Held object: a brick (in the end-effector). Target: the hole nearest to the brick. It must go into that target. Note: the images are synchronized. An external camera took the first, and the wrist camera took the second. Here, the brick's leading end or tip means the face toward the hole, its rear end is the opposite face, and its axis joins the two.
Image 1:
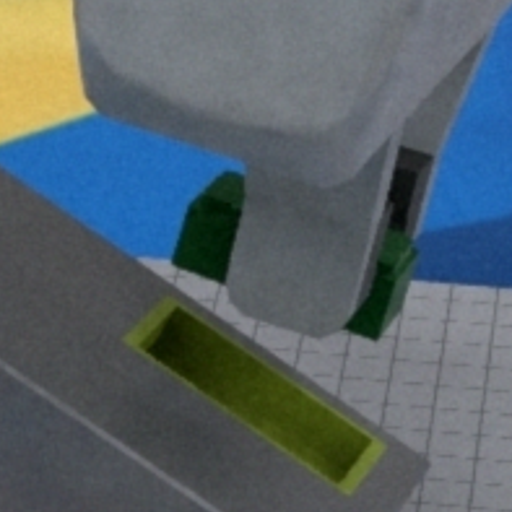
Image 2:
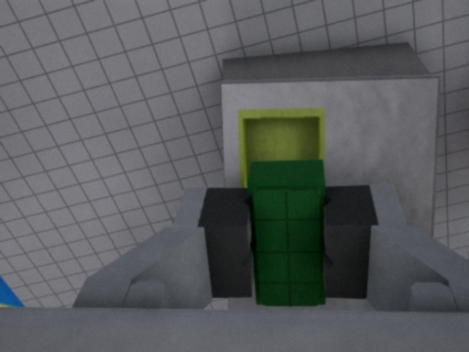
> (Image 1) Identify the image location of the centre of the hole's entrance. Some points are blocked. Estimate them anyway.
(256, 393)
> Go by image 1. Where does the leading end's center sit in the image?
(286, 287)
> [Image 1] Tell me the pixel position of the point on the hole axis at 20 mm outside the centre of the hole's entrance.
(325, 288)
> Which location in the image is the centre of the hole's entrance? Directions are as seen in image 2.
(282, 185)
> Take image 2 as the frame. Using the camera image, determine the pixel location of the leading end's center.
(288, 223)
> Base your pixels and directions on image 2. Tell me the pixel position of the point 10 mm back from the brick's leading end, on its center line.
(288, 248)
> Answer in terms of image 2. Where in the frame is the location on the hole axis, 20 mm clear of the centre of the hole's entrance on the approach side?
(280, 206)
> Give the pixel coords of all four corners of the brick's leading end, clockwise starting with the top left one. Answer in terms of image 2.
(249, 161), (323, 159), (323, 279), (258, 279)
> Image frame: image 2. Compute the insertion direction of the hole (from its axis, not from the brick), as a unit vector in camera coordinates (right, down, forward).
[0.10, -0.21, 0.97]
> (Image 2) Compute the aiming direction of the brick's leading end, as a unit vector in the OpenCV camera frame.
[0.10, -0.45, 0.89]
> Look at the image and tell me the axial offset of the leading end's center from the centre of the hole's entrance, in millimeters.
17.5
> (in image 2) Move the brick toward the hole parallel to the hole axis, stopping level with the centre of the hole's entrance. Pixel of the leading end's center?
(288, 203)
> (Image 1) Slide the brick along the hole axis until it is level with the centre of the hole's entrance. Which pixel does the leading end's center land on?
(227, 379)
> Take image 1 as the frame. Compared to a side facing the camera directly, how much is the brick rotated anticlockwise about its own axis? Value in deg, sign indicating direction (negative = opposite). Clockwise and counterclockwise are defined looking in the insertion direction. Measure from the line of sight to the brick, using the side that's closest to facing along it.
-9
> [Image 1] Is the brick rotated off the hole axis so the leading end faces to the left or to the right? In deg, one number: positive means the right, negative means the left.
+15
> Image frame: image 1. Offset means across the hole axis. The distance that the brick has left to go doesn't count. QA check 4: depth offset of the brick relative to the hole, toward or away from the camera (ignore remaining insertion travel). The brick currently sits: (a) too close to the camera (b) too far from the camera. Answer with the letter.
a
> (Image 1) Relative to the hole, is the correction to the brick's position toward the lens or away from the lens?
Away from the lens
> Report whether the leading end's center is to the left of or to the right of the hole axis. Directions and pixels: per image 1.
Left
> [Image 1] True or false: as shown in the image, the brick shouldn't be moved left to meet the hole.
True
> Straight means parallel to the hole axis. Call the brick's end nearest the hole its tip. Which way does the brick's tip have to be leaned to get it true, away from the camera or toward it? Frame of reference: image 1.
Away
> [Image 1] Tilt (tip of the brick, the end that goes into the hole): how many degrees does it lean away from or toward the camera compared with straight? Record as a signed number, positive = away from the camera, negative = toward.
-2°
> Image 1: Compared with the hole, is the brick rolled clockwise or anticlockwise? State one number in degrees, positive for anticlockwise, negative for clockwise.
+1
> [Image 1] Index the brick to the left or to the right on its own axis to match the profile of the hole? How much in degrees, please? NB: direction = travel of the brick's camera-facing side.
1° left
